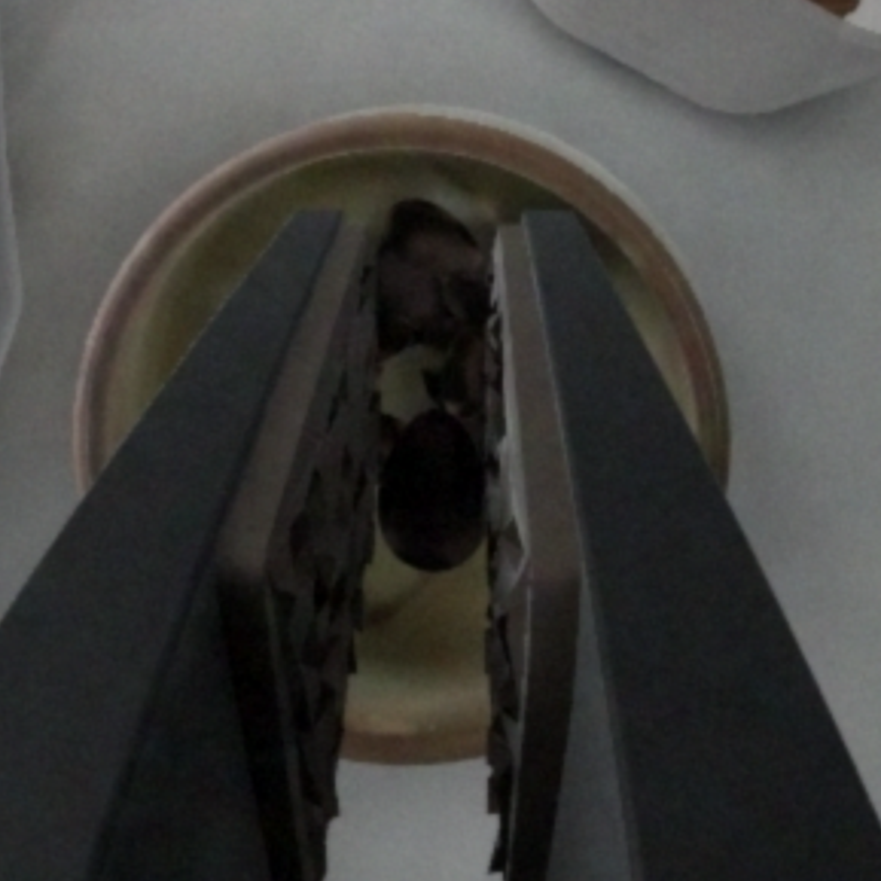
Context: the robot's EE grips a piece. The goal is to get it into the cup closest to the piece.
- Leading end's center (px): (434, 489)
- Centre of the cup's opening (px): (391, 458)
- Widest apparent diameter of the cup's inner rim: 617 px
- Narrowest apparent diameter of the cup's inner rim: 604 px
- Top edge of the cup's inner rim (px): (391, 137)
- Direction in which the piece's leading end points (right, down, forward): [-0.05, 0.07, 1.00]

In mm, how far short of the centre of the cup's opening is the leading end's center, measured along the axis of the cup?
Unclear from nearly end-on: roughly 0 to 11 mm. A look from the side would settle it.
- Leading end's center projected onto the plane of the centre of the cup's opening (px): (436, 482)

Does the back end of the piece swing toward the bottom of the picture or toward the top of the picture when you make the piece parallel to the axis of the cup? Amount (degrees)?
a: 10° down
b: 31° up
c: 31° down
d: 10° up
a

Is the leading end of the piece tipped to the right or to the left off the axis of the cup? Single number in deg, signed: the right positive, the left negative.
-5

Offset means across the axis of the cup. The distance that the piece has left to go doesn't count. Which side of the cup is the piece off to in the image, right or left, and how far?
Right, 4.2 mm

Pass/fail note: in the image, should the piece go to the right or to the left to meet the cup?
To the left

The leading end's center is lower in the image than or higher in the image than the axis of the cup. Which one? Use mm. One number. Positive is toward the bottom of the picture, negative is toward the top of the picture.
+2.2

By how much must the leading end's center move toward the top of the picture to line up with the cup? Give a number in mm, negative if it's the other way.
+2.2
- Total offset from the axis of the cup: 4.8 mm
